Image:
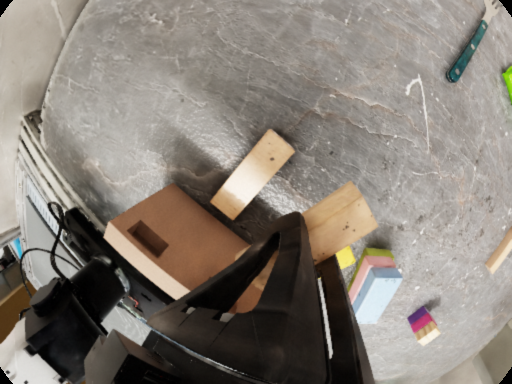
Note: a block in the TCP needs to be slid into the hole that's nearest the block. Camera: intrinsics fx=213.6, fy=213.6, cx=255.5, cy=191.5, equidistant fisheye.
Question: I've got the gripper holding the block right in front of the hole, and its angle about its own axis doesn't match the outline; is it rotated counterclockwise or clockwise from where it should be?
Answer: It's rotated 16° counterclockwise from where it should be.
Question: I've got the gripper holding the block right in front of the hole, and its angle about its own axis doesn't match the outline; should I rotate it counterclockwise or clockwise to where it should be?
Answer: Rotate it 16° clockwise.
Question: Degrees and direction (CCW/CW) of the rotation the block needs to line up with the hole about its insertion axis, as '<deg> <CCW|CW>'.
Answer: 16 CW
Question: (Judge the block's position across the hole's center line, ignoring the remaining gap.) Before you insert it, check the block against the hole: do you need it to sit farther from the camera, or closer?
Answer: Closer
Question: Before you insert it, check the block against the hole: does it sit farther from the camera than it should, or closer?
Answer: Farther
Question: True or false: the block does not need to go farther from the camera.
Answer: True
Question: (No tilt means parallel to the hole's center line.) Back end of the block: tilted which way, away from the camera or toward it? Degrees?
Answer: Away from the camera, 3°
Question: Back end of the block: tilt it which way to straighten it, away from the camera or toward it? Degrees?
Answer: Toward the camera, 3°
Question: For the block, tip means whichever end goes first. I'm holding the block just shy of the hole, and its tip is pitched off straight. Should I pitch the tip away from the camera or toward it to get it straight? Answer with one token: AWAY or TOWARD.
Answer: AWAY
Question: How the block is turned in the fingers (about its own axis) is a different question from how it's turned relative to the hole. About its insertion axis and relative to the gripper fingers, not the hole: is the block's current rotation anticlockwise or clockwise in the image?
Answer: anticlockwise
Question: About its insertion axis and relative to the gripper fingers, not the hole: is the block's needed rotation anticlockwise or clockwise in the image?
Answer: clockwise
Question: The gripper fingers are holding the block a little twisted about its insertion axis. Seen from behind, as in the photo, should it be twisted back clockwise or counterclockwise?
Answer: Clockwise
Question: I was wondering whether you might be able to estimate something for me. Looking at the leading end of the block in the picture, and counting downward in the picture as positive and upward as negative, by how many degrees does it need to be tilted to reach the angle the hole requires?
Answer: +12°
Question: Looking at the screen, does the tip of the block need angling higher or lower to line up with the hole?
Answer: Lower
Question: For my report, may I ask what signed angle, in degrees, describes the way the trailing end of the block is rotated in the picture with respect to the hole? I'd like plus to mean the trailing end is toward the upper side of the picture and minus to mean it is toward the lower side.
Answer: -12°
